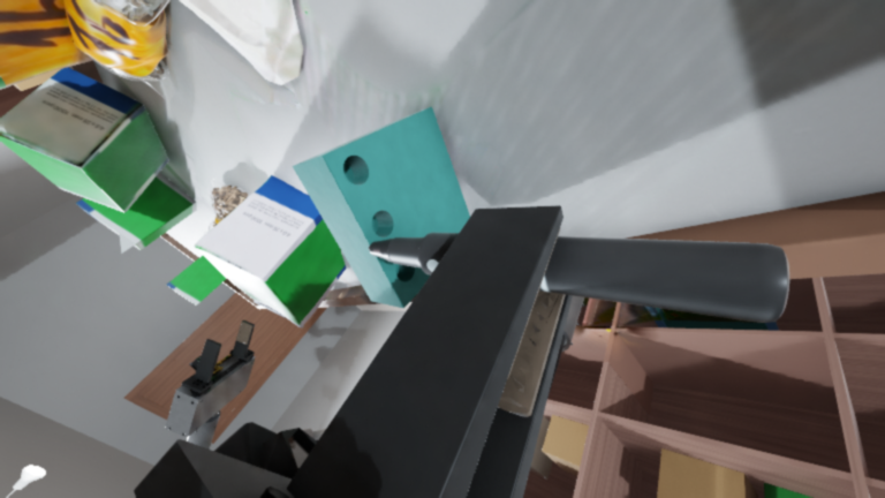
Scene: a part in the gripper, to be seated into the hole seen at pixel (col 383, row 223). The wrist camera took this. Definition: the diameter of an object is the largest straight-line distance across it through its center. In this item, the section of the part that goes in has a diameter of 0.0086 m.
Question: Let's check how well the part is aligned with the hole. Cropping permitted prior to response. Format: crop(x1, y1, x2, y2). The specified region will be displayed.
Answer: crop(310, 200, 440, 330)
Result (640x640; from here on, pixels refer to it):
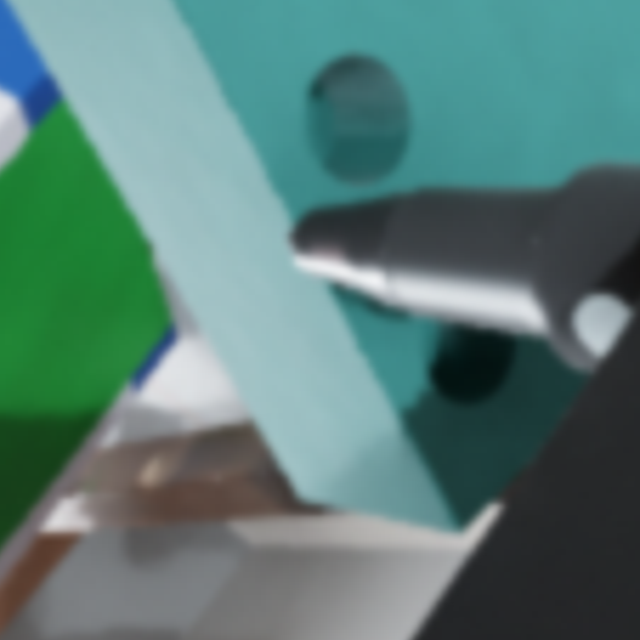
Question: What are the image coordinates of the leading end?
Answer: (293, 239)
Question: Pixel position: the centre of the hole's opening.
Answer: (359, 119)
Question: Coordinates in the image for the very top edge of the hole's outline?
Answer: (358, 53)
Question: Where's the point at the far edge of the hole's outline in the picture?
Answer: (411, 121)
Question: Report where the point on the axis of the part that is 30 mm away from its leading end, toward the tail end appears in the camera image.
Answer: (543, 260)
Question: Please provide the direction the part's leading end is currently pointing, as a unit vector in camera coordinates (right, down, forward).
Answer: [-0.79, -0.06, 0.61]
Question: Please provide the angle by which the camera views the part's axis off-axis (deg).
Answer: 39°
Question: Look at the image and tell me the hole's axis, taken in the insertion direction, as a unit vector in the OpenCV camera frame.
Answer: [-0.75, -0.02, 0.66]
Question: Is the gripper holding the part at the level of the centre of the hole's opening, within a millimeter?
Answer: yes
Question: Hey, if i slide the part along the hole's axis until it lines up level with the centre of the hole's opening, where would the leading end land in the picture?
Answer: (290, 238)
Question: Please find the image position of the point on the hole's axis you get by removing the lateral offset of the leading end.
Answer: (362, 119)
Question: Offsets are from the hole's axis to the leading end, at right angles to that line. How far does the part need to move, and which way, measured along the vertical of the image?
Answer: 10.9 mm toward the top
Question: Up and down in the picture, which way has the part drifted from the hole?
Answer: Down
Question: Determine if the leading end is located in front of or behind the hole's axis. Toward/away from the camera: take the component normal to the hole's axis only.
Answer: in front
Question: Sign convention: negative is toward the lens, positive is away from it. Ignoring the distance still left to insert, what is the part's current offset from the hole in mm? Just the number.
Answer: -8.0
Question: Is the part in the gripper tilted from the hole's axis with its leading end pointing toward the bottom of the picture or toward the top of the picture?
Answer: up
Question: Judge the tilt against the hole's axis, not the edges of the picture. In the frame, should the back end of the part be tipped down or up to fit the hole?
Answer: up
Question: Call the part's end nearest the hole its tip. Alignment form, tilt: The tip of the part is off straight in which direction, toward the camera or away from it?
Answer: The tip is off straight by 4° toward the camera.
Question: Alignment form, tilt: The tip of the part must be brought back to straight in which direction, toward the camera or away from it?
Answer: The tip must be brought back 4° away from the camera.
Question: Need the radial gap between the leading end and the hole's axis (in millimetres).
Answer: 13.5 mm
